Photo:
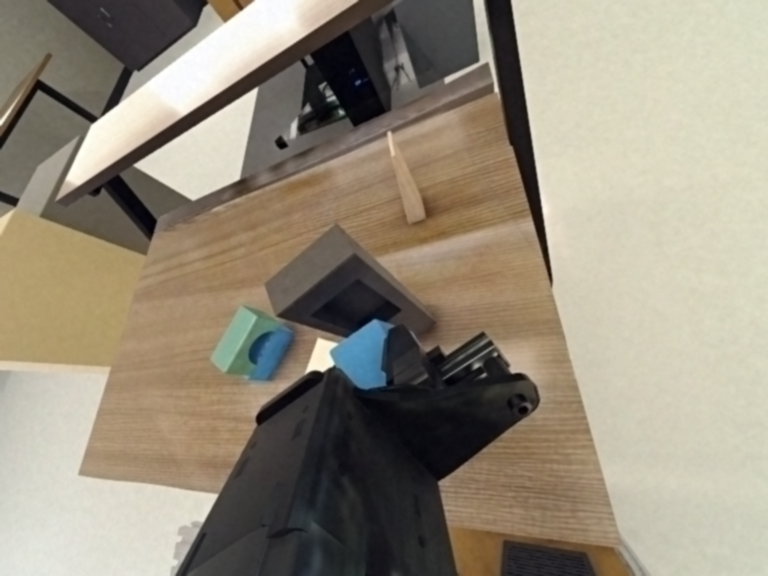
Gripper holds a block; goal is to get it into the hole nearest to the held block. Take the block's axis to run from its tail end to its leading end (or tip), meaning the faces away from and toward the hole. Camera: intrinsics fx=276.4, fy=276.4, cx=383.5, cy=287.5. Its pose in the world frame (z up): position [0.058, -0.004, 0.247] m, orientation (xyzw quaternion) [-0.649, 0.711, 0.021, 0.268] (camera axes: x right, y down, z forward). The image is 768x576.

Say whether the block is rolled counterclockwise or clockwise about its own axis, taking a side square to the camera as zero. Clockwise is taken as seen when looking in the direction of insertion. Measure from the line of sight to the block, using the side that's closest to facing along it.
counterclockwise
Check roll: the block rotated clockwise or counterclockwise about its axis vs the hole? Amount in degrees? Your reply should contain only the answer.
counterclockwise, 0.1 deg
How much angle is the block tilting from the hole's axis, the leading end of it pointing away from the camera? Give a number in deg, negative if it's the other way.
-6.0
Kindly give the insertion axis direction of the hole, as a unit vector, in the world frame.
[0.87, 0.50, 0.00]
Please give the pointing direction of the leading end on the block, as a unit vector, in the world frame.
[0.88, 0.47, 0.10]
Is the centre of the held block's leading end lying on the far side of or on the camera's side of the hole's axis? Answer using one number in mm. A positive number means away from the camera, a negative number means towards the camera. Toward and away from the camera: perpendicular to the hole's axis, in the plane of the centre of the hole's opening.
0
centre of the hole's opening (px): x=362, y=312
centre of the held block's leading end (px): x=376, y=339
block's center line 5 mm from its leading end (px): x=380, y=346
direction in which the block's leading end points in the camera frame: [-0.48, -0.78, 0.40]
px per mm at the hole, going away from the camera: 0.8
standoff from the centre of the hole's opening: 19 mm
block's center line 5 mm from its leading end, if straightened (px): x=380, y=346
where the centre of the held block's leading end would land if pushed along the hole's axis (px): x=362, y=313
